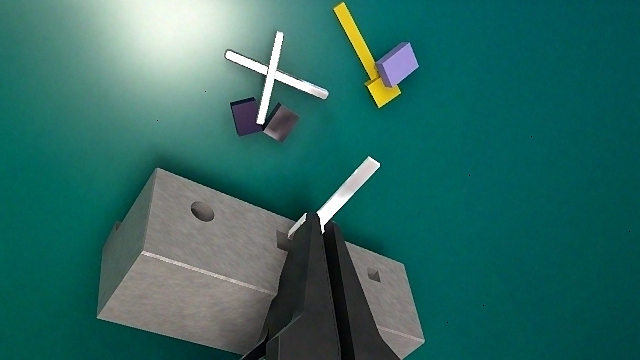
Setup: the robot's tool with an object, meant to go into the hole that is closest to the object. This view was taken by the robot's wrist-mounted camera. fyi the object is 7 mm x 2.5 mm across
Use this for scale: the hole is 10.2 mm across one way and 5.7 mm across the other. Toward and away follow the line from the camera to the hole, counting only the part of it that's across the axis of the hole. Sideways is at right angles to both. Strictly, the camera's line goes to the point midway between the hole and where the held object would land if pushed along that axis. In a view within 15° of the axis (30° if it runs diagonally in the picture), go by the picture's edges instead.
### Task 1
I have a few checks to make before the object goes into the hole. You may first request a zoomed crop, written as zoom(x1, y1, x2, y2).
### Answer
zoom(230, 160, 370, 300)
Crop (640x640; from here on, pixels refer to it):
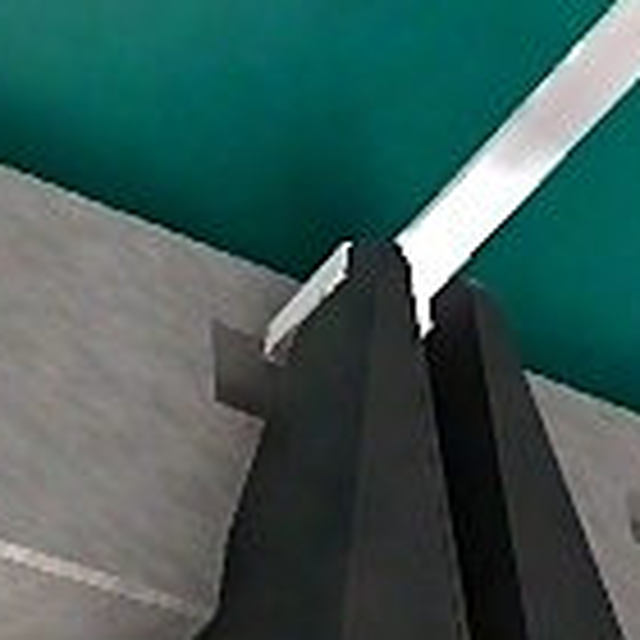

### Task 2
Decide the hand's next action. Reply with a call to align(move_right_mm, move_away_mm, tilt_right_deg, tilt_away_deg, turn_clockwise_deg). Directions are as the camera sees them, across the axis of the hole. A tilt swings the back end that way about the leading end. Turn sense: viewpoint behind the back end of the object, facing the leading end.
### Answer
align(-0.3, -0.3, -1, 0, -12)

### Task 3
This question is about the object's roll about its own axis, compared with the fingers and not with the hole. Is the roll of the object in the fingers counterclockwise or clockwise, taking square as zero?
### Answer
clockwise
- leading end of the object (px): (323, 372)
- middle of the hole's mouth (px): (297, 391)
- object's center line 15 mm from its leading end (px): (494, 191)
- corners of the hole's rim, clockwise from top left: (210, 319), (372, 380), (383, 462), (216, 402)
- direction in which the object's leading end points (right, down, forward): [-0.57, 0.64, 0.51]
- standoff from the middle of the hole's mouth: 1.8 mm
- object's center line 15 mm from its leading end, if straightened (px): (491, 188)
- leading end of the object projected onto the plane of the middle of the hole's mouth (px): (303, 393)
